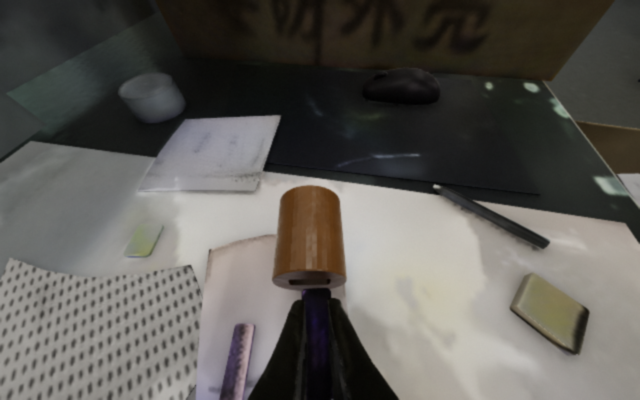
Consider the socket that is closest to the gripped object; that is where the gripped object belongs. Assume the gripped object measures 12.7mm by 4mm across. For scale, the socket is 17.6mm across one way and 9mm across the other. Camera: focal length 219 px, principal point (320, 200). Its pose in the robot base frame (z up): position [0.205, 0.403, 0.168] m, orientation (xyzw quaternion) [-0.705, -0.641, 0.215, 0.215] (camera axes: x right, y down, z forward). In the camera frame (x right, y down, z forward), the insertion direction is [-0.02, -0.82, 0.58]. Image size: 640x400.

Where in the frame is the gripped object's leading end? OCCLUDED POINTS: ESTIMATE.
(316, 288)

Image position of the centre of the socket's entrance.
(309, 282)

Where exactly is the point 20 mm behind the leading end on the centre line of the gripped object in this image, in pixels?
(317, 341)

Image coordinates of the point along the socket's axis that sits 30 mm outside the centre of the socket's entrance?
(309, 371)

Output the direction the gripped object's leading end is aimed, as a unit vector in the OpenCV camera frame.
[-0.04, -0.94, 0.34]

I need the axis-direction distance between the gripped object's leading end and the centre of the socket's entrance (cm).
0.16 cm

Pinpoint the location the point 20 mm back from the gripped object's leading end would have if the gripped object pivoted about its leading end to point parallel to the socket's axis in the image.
(316, 343)

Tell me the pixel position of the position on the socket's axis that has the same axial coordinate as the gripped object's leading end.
(309, 286)

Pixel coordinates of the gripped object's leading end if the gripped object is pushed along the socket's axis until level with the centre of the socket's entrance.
(316, 284)

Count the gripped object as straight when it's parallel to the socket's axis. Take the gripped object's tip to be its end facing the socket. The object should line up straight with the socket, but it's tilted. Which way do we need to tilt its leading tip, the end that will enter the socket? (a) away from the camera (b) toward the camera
a

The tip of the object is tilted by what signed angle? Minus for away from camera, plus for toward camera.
+16°

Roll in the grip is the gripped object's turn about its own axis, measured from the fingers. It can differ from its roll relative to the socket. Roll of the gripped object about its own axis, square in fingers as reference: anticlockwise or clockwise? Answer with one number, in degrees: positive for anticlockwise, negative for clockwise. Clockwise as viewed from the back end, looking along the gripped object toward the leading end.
-7

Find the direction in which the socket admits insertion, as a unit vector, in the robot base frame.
[-1.00, 0.06, 0.00]

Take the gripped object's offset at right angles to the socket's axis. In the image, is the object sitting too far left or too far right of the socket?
Right

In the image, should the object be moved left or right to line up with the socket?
Left

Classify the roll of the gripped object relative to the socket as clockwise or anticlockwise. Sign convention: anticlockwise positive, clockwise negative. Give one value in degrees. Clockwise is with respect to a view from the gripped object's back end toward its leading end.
-7

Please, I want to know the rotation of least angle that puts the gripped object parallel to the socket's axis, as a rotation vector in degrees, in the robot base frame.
[-1, -16, -1]

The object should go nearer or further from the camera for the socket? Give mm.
Nearer, 3.7 mm.

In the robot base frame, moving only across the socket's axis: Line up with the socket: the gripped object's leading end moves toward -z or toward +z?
+z
